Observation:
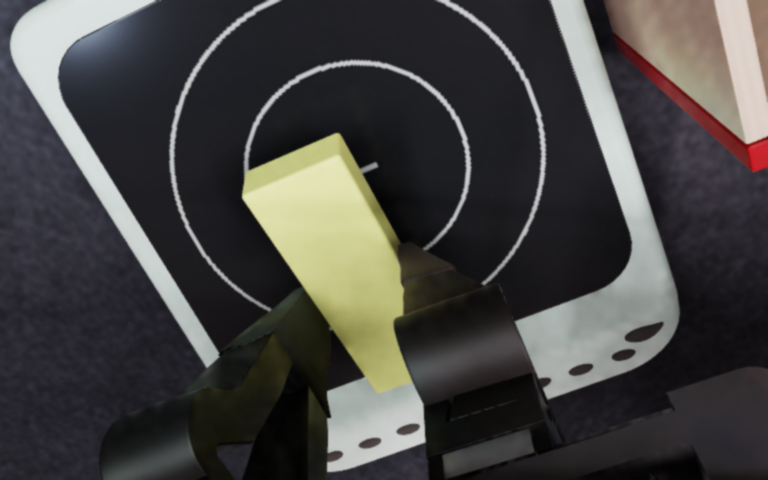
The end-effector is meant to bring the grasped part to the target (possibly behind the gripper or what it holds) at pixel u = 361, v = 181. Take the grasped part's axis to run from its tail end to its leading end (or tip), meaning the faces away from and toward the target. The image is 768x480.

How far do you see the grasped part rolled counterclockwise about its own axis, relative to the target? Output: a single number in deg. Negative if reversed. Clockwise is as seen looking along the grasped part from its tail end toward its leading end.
0

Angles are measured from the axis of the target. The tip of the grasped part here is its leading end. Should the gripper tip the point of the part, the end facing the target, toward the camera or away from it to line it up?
Away from it

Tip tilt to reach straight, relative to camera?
13° away from the camera.

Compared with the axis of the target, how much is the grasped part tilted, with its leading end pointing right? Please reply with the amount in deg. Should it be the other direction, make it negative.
-5

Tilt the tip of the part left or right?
Right

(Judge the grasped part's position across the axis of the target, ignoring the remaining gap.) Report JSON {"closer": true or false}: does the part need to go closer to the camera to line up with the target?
{"closer": true}

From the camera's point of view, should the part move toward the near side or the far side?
Toward the near side.
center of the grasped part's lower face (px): (359, 262)
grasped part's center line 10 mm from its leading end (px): (360, 286)
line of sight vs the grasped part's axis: 39°
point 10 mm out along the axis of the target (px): (359, 194)
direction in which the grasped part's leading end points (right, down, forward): [-0.06, -0.60, 0.80]
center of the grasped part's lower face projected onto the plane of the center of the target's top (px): (360, 246)
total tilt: 14°
